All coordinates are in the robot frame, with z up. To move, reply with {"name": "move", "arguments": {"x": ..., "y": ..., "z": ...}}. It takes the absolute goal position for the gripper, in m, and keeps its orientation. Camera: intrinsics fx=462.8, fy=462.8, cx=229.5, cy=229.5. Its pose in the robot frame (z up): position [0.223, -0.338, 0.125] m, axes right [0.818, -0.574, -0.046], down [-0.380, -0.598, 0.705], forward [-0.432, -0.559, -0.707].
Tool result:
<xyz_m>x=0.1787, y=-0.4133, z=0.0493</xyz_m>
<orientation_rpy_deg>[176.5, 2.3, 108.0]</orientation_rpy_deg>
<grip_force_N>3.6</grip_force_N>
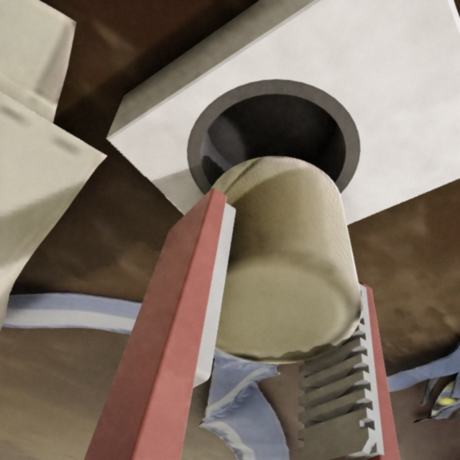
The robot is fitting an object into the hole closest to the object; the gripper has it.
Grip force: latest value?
3.6 N
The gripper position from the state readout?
x=0.1787, y=-0.4133, z=0.0493
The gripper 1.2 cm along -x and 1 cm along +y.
{"name": "move", "arguments": {"x": 0.1667, "y": -0.4033, "z": 0.0493}}
